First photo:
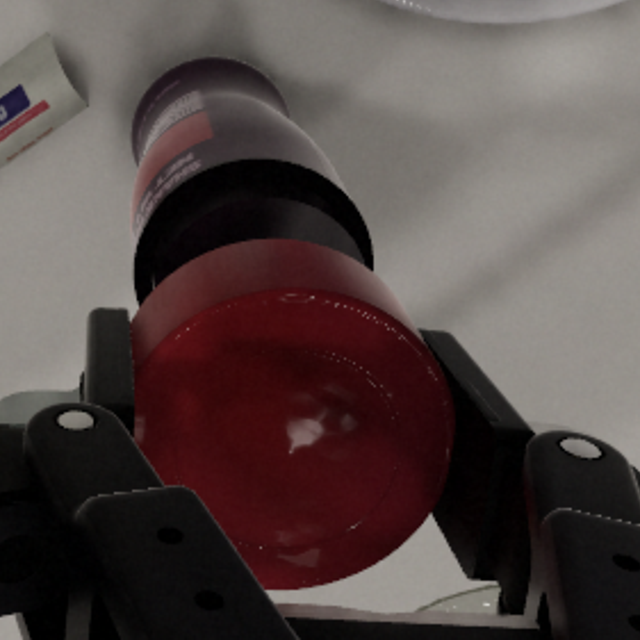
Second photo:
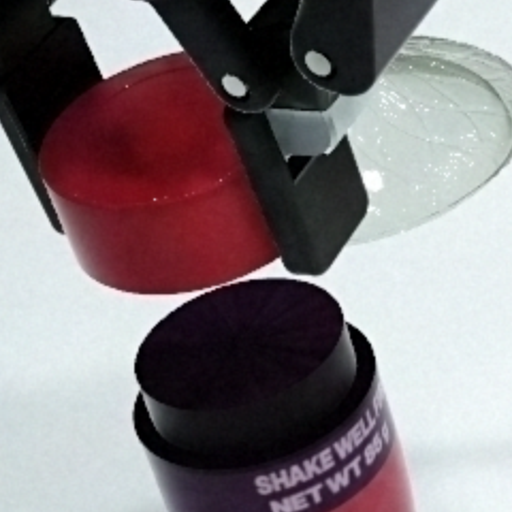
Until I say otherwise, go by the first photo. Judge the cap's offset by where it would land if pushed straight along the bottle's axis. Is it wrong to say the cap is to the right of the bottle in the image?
Yes
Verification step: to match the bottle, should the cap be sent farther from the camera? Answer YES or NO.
YES
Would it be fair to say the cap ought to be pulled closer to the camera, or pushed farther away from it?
pushed
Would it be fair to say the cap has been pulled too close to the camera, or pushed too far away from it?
pulled
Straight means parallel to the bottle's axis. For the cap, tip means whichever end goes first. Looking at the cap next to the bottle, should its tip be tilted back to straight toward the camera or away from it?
Its tip should be tilted back toward the camera.
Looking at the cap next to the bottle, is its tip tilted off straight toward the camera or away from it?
Its tip is tilted off away from the camera.
